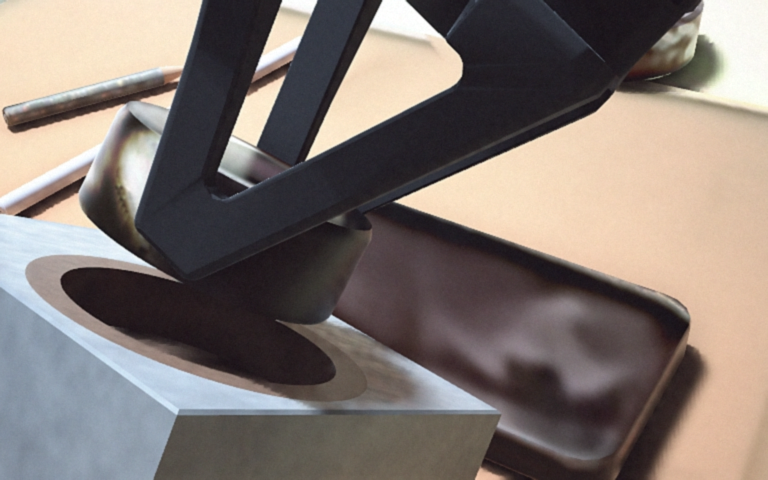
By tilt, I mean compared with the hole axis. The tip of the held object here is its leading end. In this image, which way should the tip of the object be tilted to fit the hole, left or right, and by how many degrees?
Right, 7 degrees
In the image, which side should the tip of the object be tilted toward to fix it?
Right
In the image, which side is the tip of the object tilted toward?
Left
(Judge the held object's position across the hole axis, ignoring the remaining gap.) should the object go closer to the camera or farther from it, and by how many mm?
closer to the camera, 6.8 mm
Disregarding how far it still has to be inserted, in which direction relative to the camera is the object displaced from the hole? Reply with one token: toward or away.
away
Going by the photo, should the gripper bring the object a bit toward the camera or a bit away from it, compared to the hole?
A bit toward the camera, 6.8 mm.
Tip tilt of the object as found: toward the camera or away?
As found, the tip is tilted 2° away from the camera.
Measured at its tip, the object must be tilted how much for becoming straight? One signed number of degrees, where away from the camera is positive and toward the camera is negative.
-2°
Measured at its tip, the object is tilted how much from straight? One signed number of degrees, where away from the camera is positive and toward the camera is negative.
+2°
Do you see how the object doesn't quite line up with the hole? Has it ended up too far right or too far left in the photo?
It's ended up too far left.
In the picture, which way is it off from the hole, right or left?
left
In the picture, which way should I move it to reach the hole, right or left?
right
